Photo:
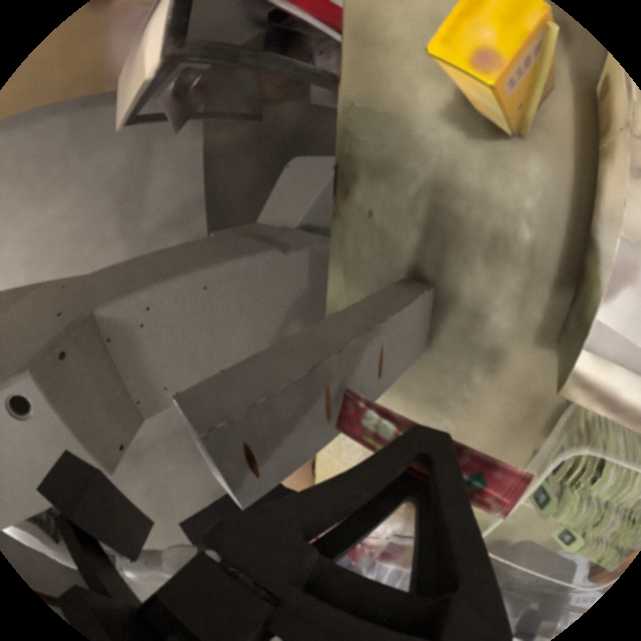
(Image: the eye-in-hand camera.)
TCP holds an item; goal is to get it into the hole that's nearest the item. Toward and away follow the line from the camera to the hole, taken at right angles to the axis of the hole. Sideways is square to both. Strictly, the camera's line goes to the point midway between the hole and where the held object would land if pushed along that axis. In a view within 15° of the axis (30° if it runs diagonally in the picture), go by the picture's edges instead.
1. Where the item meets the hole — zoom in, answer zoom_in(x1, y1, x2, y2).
zoom_in(290, 330, 540, 580)
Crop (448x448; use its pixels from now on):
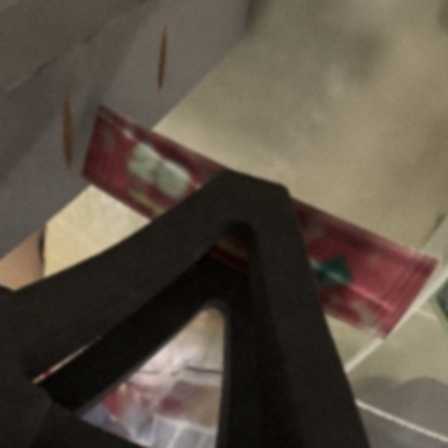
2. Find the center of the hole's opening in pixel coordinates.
(68, 136)
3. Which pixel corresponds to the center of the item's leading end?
(88, 141)
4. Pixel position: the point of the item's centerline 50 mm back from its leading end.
(265, 237)
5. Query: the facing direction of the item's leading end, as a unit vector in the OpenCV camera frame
[-0.74, -0.29, 0.61]
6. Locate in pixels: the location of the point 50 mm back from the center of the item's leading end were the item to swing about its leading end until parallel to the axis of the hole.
(264, 236)
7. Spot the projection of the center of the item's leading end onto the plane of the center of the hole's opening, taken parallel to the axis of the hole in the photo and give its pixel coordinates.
(71, 131)
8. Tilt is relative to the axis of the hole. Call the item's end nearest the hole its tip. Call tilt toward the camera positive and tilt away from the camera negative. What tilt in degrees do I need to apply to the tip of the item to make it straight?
-2°
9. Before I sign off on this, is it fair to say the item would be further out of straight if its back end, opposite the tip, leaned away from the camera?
Yes
